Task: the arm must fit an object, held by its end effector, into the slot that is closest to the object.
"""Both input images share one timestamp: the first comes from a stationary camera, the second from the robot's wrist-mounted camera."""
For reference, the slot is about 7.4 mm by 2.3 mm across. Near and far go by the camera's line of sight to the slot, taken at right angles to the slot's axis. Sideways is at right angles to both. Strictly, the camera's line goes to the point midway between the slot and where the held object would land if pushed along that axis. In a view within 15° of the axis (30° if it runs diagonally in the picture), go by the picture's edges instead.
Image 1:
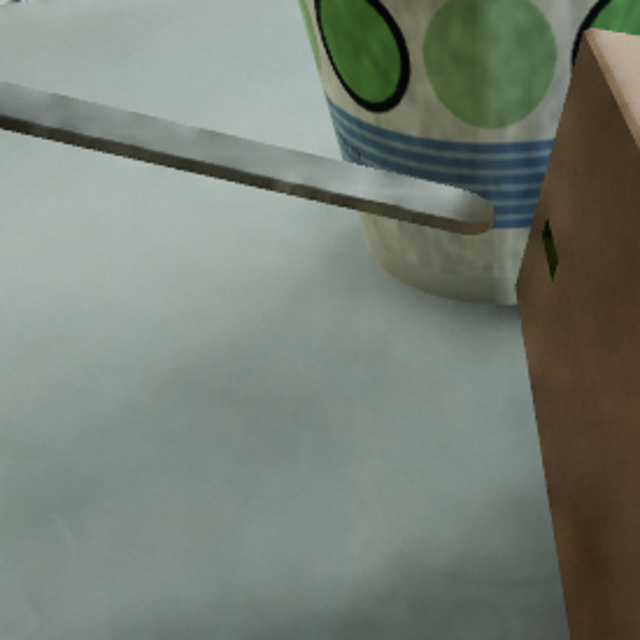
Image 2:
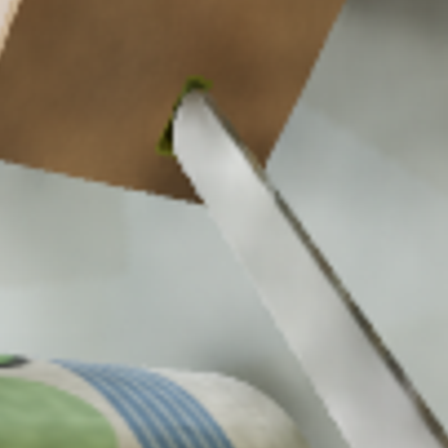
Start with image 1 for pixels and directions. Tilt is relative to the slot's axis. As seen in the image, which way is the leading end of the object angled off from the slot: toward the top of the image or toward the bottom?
bottom
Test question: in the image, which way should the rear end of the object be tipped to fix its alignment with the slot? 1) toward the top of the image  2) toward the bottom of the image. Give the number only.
2
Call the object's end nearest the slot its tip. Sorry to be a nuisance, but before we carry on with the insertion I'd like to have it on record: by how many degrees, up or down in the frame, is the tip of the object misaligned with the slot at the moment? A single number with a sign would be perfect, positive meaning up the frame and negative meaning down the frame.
-6°
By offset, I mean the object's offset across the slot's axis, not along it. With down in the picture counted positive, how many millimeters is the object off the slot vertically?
-2.0 mm
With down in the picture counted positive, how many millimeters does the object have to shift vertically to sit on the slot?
2.0 mm
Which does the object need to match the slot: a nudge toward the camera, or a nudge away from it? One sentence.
It needs a nudge away from the camera.
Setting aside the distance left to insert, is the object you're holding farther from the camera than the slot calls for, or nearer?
Nearer
